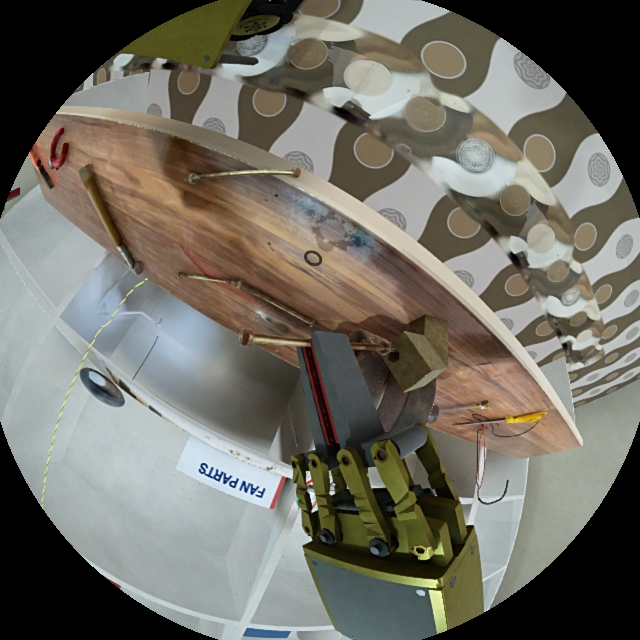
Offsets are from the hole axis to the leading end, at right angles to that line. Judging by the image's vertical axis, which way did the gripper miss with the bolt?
Up

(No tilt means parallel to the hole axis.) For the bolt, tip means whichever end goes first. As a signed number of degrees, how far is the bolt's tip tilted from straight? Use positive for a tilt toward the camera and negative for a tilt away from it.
+4.5°

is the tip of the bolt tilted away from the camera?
no

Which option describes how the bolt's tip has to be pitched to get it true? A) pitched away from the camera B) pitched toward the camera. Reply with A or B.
A
